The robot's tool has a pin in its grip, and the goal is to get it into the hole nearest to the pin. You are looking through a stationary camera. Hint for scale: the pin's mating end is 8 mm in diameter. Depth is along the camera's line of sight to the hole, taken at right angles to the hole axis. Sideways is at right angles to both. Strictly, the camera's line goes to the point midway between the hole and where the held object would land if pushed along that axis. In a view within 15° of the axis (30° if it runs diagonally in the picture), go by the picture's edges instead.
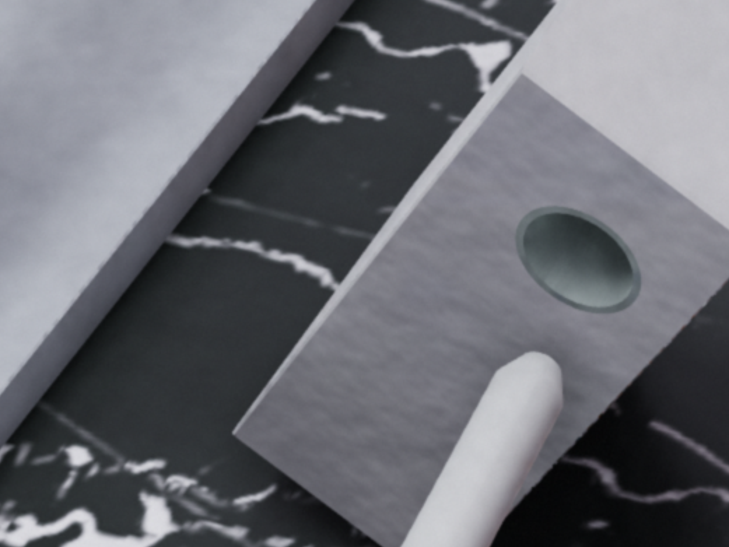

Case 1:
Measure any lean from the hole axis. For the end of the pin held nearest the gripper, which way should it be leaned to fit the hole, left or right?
left

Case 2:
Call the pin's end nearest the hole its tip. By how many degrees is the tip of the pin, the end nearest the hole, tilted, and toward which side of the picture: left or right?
5° to the left

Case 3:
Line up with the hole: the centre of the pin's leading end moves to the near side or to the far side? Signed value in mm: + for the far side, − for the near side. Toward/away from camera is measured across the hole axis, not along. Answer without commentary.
-10.1

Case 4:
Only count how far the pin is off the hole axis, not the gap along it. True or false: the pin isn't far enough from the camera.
False

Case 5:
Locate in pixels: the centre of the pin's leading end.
(541, 365)

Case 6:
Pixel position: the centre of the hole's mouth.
(578, 260)

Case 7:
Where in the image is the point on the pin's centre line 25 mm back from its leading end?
(451, 534)

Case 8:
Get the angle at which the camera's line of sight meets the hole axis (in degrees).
50°

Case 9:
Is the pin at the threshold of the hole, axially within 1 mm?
No

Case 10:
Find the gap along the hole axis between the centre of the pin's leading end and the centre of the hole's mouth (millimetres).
6.5 mm

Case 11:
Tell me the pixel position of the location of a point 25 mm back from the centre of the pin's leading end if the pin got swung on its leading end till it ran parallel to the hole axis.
(435, 524)

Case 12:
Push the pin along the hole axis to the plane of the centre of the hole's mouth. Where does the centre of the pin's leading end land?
(568, 326)
